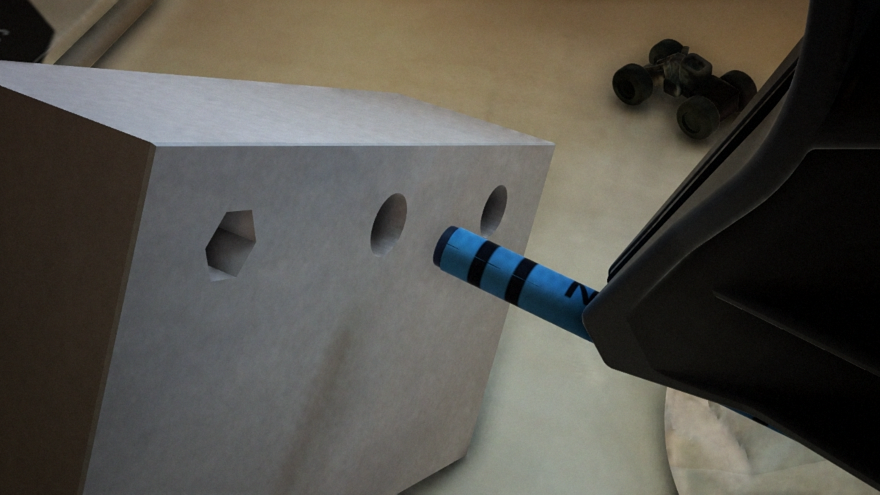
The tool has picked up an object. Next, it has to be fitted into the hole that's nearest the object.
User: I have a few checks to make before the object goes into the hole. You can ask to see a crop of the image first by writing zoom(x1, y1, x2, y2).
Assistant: zoom(330, 60, 620, 350)
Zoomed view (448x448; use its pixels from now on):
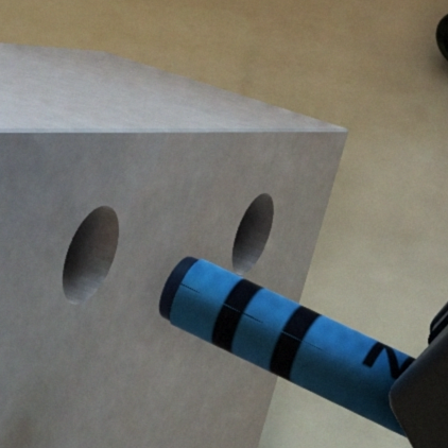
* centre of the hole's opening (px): (91, 255)
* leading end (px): (173, 285)
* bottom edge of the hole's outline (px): (73, 303)
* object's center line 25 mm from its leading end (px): (379, 383)
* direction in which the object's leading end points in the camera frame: [-0.86, -0.41, 0.29]
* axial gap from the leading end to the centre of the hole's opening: 10.8 mm
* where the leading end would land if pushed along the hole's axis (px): (90, 254)
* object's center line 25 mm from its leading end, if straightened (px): (381, 363)
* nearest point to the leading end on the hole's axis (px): (174, 286)
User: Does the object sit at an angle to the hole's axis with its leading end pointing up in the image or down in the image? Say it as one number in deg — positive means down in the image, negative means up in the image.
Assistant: -5
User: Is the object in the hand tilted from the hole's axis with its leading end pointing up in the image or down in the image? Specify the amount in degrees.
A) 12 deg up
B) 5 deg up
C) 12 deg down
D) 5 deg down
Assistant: B
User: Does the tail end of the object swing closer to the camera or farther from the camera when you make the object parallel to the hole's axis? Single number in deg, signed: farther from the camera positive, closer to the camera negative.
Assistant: -7
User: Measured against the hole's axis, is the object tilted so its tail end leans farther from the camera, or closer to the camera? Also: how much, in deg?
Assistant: farther, 7 deg
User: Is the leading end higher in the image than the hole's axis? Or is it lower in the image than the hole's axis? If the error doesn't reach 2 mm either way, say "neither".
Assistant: neither
